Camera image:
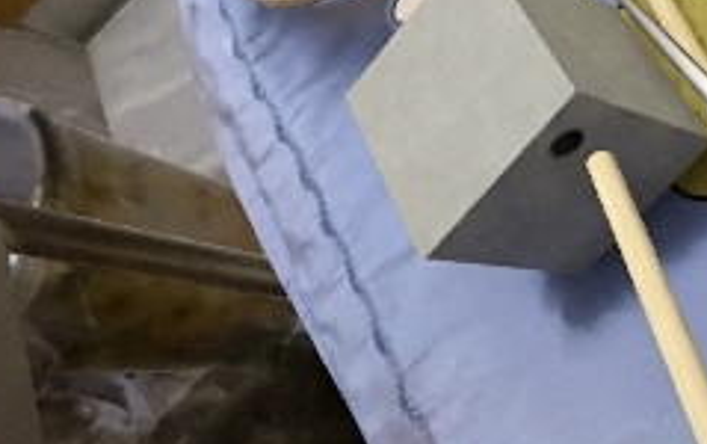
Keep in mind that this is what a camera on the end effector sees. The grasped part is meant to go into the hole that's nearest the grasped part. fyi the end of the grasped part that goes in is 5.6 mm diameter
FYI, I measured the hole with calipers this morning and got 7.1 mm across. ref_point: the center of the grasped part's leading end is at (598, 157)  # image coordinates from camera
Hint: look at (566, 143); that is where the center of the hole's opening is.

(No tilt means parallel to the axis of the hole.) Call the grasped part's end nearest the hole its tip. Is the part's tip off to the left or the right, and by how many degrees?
The right, 9°
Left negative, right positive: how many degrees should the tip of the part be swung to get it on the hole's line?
-9°
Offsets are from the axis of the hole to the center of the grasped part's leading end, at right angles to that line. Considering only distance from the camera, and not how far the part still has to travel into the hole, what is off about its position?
It is too close to the camera
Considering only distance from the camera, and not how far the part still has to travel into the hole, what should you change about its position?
Move it farther from the camera
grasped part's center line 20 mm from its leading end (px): (634, 243)
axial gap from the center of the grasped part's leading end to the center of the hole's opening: 9.6 mm
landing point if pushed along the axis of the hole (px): (576, 122)
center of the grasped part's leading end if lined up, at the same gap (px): (588, 178)
